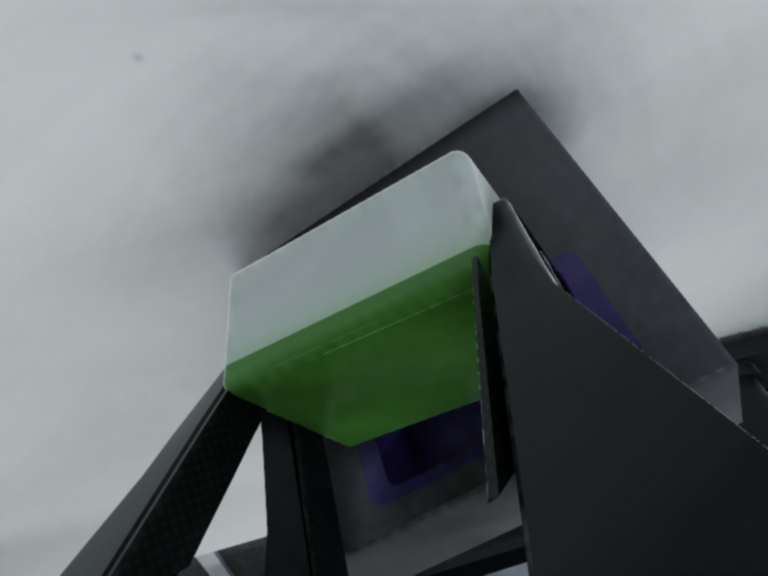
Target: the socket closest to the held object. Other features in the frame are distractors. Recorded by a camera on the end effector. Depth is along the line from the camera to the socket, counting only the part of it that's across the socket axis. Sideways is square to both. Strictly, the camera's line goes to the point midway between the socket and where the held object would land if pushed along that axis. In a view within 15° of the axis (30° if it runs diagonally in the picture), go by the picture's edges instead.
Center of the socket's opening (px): [475, 375]
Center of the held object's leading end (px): [444, 355]
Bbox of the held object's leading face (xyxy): [341, 255, 581, 450]
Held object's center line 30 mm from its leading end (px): [361, 290]
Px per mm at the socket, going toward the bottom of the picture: 4.6
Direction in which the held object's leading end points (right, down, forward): [0.55, 0.45, 0.70]
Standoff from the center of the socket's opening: 8 mm
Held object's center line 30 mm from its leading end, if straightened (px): [372, 290]
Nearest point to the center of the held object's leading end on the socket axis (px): [460, 362]
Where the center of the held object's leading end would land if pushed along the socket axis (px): [459, 368]

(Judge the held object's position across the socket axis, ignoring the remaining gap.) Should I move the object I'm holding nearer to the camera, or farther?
I should move it nearer.

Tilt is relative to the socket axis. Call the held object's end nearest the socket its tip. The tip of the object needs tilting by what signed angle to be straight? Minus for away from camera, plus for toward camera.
-4°

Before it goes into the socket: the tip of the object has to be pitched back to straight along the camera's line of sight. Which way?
Away from the lens

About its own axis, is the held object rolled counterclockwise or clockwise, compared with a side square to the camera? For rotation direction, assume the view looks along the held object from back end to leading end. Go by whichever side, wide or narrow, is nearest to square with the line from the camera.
Clockwise

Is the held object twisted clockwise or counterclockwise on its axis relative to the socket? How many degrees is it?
Clockwise, 10 degrees
